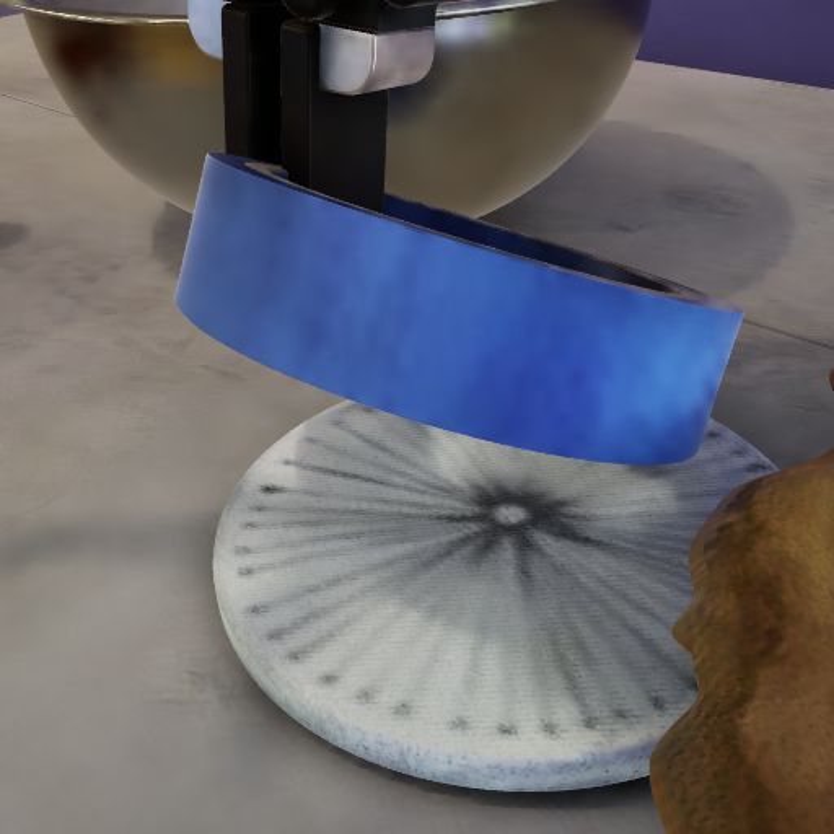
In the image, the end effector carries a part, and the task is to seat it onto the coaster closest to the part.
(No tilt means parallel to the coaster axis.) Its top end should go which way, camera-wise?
Toward the camera.
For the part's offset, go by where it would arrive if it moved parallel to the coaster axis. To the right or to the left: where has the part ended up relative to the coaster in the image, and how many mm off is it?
To the left, 12 mm
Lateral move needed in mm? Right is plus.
12 mm
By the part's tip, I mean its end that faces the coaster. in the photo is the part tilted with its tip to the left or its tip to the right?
left
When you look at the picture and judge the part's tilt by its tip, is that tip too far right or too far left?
The tip is too far left.
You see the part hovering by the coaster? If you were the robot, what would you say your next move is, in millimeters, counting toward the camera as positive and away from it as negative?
+16 mm
